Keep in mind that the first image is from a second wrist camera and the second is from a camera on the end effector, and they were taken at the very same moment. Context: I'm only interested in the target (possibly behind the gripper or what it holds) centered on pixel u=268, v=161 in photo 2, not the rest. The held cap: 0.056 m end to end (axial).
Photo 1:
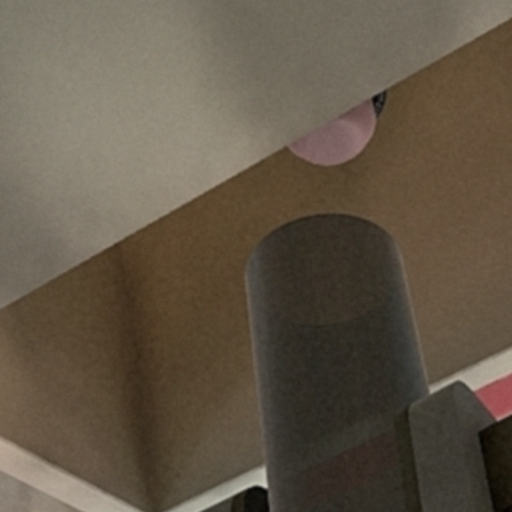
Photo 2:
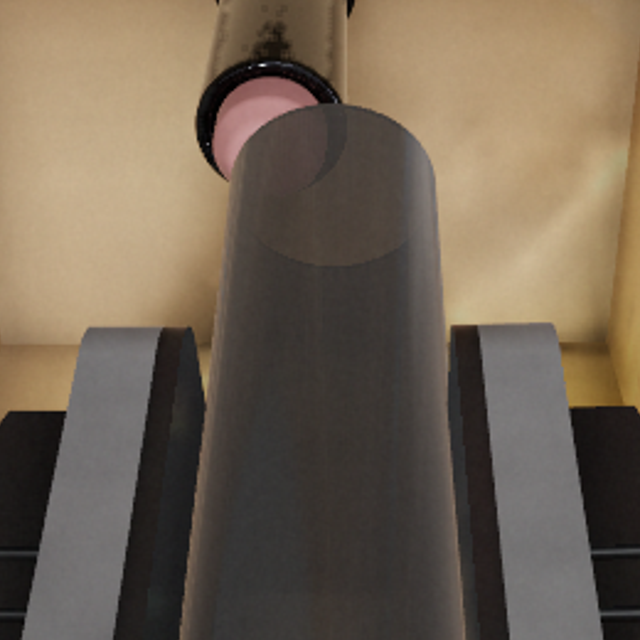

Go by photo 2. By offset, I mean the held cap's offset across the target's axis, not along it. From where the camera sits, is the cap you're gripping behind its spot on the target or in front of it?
In front

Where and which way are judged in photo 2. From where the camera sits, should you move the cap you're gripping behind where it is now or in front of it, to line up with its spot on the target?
Behind

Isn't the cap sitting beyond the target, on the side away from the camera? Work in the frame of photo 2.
No

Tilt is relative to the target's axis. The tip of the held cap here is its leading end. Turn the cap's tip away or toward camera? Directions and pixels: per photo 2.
away

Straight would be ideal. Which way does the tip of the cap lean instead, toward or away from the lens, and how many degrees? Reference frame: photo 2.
Toward the lens, 7°

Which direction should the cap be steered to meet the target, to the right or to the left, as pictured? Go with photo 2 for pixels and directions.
It should be steered to the left.
